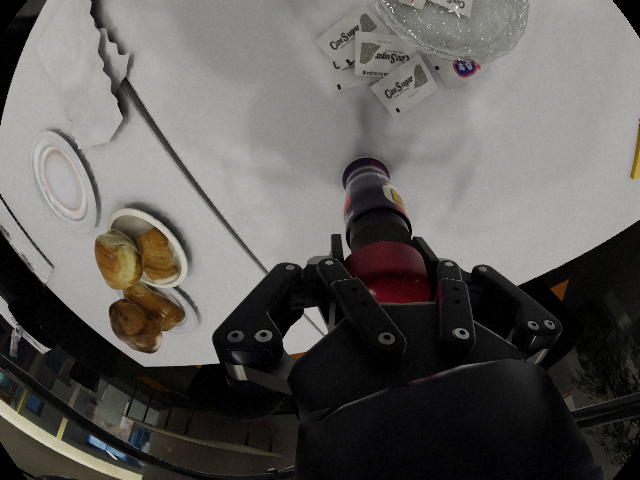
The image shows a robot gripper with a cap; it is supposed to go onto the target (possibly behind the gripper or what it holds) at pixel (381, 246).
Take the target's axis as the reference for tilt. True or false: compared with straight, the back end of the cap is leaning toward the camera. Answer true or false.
false
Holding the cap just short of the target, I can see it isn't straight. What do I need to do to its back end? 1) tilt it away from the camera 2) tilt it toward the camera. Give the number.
2
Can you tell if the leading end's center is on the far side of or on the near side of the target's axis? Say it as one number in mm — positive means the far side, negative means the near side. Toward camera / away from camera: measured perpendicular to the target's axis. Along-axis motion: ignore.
-3.3
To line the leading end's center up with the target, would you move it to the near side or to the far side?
far side
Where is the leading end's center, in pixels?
(382, 273)
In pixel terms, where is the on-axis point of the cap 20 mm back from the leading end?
(386, 301)
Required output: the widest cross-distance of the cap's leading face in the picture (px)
86 px
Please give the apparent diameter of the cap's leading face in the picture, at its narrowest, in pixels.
57 px
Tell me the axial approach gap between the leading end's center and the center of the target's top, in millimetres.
28.0 mm
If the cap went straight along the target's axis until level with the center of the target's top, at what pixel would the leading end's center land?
(376, 243)
